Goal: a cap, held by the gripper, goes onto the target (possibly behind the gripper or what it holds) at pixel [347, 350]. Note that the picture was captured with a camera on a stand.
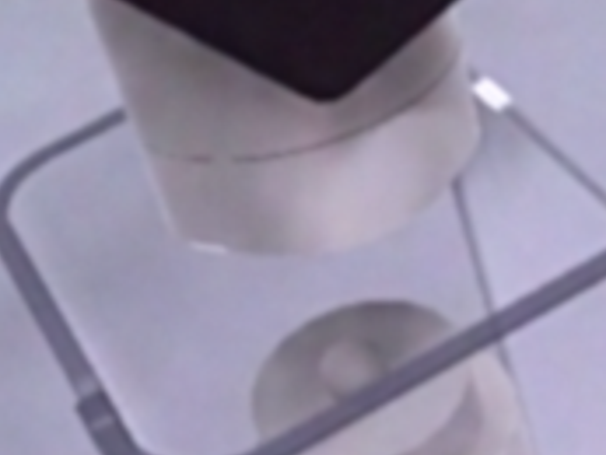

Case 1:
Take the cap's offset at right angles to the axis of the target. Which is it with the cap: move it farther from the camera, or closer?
Move it closer to the camera, 0.8 mm.
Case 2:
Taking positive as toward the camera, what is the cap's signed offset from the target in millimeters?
-0.8 mm
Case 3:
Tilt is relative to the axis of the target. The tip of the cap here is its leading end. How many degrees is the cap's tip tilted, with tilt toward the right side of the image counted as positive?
-3°
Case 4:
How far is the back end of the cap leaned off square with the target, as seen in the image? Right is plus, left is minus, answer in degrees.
3°
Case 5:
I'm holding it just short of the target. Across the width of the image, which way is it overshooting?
To the right.
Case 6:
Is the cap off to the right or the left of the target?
It's off to the right.
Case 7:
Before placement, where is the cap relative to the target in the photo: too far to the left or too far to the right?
It's too far to the right.
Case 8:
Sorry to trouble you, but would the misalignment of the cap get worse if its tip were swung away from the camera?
No
